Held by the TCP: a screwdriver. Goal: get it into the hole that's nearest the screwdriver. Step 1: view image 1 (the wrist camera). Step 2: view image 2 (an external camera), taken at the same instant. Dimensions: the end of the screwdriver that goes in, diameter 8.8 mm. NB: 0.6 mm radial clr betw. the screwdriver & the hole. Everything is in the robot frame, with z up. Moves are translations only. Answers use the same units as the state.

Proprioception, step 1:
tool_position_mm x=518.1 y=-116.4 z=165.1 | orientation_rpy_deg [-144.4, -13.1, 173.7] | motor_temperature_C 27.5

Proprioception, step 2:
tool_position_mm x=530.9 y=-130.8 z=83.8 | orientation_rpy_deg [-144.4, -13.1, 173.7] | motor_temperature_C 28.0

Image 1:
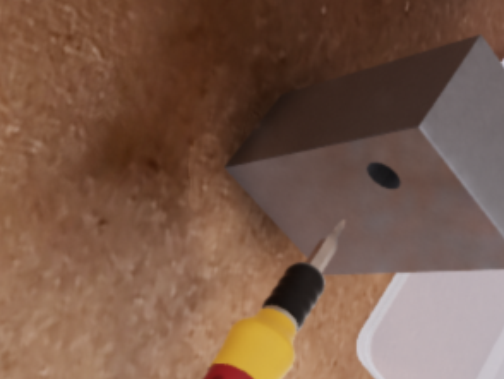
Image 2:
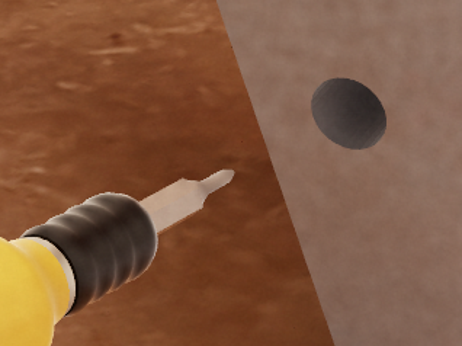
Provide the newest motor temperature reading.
28.0 C
